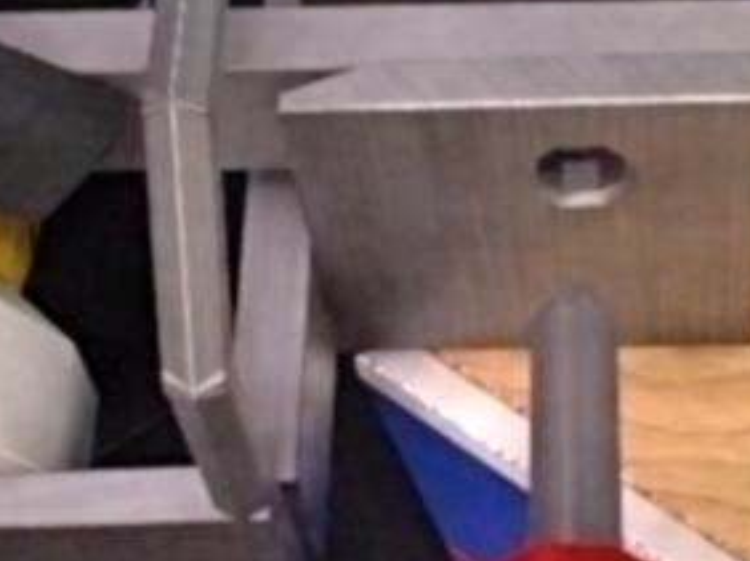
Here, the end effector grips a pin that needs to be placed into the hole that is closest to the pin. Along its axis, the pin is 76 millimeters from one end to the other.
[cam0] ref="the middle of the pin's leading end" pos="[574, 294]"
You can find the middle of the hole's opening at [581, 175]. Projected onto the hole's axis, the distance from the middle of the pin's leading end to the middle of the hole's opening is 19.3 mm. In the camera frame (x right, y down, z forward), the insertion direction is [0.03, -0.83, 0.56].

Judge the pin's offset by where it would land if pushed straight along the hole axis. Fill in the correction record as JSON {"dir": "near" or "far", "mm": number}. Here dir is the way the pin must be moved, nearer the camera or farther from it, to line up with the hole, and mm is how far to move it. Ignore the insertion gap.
{"dir": "far", "mm": 9.3}
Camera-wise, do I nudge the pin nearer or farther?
farther
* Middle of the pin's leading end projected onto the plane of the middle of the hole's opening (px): [572, 125]
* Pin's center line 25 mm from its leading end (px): [575, 513]
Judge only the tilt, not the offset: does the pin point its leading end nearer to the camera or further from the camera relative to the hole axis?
Further
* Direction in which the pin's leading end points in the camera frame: [0.04, -0.70, 0.71]
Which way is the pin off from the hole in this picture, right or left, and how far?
Left, 0.9 mm
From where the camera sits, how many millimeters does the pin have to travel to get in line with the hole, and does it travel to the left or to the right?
0.9 mm, to the right
